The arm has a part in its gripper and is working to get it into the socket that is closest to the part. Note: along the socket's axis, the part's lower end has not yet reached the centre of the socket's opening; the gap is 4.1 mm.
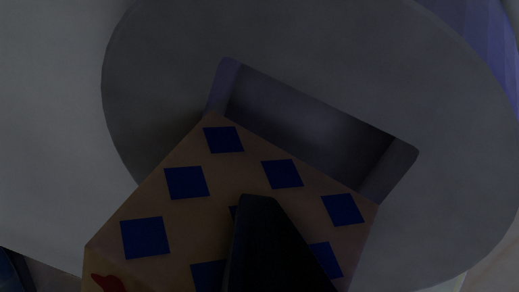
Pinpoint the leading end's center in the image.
(267, 209)

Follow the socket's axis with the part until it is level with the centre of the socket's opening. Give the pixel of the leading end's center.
(271, 200)

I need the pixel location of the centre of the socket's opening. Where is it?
(285, 169)

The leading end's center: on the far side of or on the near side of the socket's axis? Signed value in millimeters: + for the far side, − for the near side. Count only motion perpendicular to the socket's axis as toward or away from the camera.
+17

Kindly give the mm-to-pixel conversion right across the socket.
3.2

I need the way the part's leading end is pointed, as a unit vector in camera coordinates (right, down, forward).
[0.42, -0.57, 0.70]

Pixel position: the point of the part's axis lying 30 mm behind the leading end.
(224, 278)

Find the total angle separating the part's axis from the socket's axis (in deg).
6 degrees
